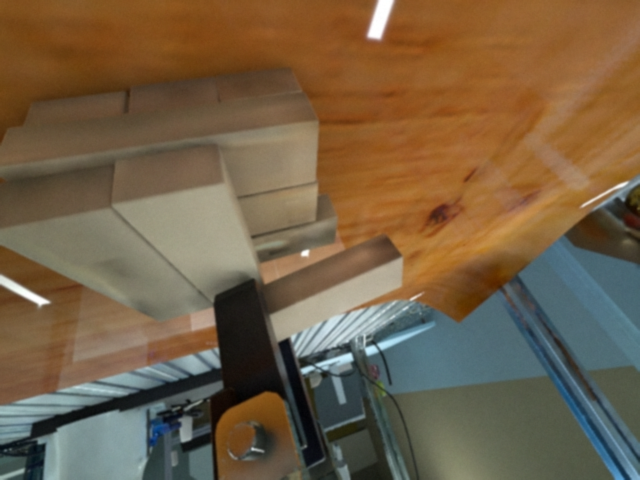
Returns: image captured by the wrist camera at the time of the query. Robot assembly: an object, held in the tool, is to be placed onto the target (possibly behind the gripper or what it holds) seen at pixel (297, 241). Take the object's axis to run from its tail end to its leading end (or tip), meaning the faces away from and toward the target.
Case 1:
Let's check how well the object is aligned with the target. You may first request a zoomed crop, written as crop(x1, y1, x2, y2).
crop(190, 150, 460, 420)
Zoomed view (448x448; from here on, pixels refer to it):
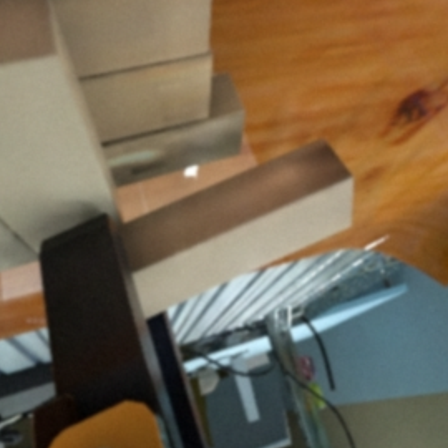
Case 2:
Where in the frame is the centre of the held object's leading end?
[201, 217]
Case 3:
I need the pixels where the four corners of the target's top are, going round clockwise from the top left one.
[99, 148], [247, 110], [241, 155], [117, 189]
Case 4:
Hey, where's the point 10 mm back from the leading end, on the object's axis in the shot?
[213, 247]
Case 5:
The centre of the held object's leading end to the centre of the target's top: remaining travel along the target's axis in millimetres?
19.3 mm
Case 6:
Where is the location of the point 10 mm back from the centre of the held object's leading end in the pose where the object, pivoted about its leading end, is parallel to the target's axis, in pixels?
[211, 252]
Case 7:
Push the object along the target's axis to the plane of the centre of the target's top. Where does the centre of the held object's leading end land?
[182, 158]
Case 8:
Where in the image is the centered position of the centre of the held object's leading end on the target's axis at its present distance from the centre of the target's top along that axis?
[197, 213]
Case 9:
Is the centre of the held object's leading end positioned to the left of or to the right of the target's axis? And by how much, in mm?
Right, 0.5 mm
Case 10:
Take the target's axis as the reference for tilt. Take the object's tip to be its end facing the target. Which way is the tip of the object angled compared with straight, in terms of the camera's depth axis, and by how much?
Away from the camera, 14°
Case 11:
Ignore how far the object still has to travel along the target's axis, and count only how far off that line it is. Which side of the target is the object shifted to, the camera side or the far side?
The far side, 4.1 mm.
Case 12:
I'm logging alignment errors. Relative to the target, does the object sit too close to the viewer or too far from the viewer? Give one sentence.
It sits too far from the viewer.
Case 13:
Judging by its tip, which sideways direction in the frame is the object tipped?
Left
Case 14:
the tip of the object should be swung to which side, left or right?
right
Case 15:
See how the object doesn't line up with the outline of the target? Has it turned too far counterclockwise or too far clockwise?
counterclockwise
